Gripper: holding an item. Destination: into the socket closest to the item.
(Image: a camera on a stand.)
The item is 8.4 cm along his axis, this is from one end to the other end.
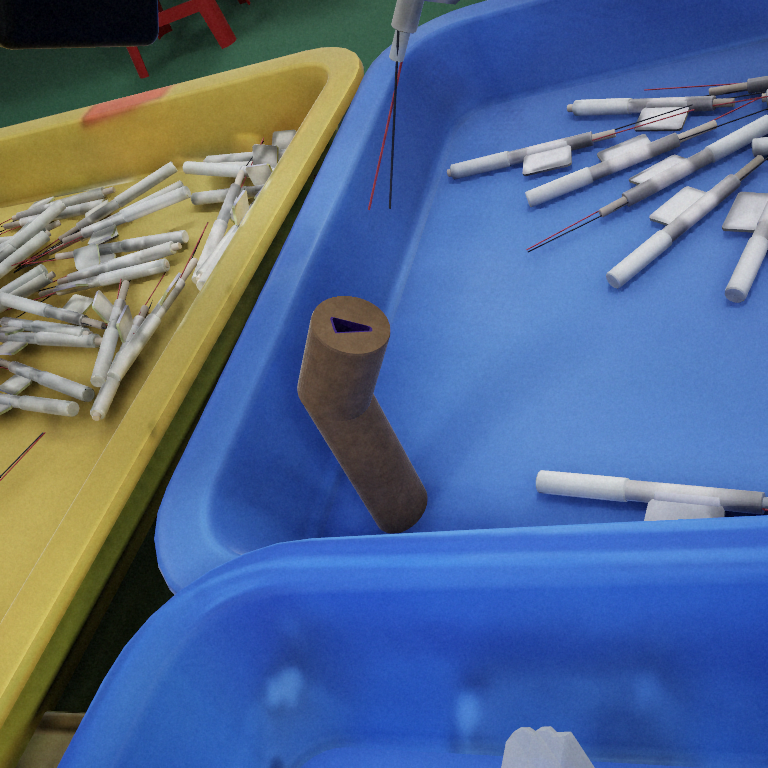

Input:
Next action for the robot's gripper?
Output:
Swing the item's rear end 13° nearer to the camera, pivoting on its leading end. Move the item 3 mm nearer to the camera. Then push it straight in.
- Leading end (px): (379, 210)
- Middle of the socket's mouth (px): (351, 324)
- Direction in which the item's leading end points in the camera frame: [-0.23, 0.79, 0.57]
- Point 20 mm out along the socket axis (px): (369, 248)
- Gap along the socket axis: 27 mm
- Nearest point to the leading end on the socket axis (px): (376, 220)
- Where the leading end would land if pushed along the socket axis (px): (353, 313)
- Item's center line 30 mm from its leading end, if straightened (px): (415, 62)
